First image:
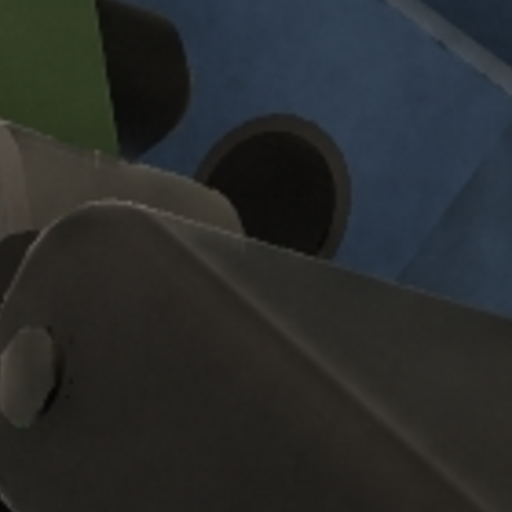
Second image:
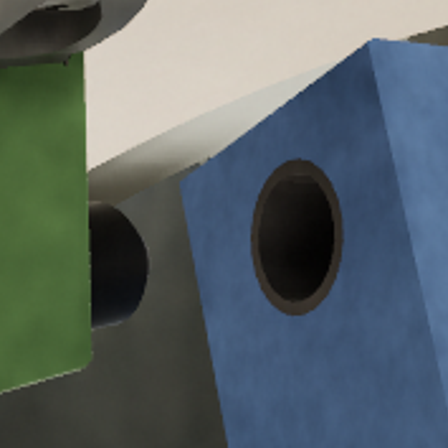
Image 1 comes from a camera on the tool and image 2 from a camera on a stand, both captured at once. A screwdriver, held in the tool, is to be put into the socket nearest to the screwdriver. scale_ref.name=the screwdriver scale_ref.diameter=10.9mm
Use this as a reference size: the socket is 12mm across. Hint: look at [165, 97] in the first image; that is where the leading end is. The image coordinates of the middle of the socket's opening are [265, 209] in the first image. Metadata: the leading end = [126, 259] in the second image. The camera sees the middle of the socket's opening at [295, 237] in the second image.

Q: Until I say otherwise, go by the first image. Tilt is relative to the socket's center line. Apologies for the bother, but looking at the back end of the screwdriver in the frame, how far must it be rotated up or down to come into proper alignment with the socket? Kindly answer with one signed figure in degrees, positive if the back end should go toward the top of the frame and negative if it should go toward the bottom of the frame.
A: +6.6°
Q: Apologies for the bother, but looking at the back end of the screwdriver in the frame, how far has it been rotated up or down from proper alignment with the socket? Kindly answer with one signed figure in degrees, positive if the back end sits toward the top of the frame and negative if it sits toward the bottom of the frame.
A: -6.6°
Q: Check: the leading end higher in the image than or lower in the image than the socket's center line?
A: Higher
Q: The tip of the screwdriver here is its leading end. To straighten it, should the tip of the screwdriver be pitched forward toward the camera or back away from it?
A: The tip should be pitched back away from the camera.
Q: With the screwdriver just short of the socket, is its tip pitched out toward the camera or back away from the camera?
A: Out toward the camera
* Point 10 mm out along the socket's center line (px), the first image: [190, 174]
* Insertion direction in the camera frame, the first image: [0.60, 0.29, 0.74]
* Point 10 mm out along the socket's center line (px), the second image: [206, 235]
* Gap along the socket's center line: 0.016 m
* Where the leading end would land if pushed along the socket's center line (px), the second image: [273, 261]
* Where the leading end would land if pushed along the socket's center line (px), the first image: [288, 158]
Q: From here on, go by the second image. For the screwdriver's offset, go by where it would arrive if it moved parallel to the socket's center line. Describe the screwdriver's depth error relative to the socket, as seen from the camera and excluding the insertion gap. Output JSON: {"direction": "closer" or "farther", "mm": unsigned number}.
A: {"direction": "farther", "mm": 3}
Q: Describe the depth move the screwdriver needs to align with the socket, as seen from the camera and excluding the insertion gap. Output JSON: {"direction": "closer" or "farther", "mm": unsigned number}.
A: {"direction": "closer", "mm": 3}
